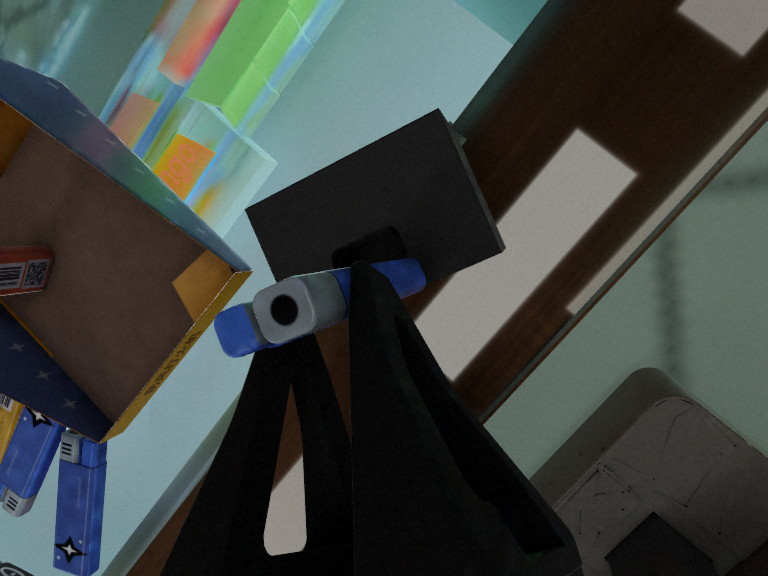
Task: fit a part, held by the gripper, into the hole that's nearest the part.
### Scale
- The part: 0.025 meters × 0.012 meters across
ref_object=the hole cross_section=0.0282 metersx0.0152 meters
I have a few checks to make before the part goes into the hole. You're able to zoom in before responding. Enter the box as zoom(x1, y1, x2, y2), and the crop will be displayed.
zoom(240, 170, 500, 430)
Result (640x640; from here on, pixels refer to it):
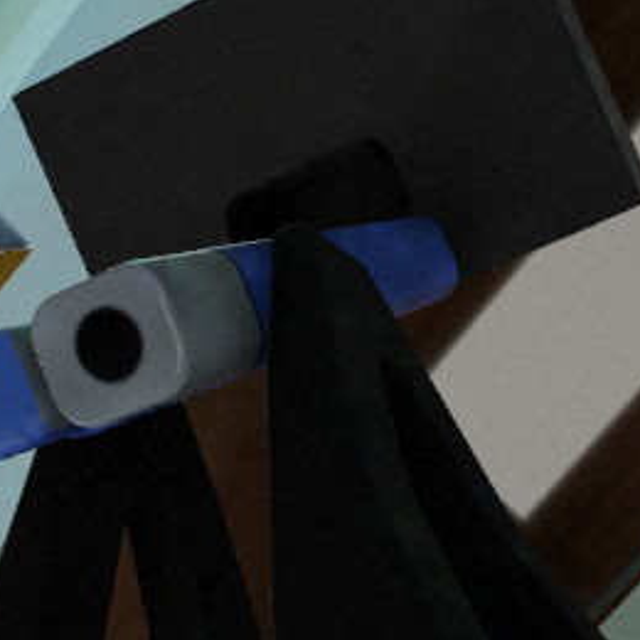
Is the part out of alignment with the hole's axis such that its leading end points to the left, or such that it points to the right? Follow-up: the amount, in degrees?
5.4° right
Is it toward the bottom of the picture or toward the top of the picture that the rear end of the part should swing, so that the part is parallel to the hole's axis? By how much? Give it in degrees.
0.2° down
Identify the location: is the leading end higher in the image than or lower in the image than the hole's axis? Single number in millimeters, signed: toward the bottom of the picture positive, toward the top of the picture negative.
9.0
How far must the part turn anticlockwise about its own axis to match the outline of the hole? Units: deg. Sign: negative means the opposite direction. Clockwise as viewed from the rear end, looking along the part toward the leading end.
1.2
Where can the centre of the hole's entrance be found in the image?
(316, 212)
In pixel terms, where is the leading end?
(371, 281)
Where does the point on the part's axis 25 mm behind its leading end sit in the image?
(305, 299)
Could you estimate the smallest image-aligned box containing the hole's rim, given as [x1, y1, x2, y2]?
[215, 126, 420, 295]
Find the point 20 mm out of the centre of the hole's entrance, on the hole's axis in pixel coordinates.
(275, 219)
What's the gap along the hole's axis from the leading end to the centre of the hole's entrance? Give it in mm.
11.3 mm
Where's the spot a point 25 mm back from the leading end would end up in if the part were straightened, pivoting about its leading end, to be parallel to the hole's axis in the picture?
(324, 300)
